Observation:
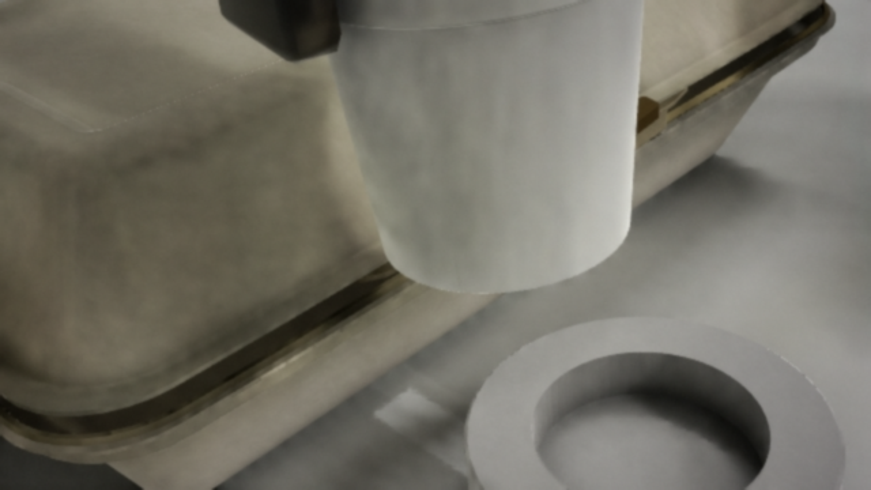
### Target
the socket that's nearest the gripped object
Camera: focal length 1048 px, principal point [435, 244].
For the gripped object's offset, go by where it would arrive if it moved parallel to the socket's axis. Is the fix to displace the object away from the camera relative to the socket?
Yes
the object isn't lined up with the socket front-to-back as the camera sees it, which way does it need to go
back, away from the camera
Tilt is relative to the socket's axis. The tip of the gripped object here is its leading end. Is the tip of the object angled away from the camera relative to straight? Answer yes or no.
no
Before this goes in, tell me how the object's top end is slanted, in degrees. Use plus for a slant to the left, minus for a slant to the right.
+3°
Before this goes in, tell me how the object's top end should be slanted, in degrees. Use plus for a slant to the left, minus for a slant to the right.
-3°
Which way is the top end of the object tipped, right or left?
It's tipped left.
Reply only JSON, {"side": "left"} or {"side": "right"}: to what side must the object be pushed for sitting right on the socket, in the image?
{"side": "right"}
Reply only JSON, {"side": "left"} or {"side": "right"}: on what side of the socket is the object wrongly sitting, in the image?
{"side": "left"}
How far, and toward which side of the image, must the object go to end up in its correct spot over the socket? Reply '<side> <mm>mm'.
right 21.8mm
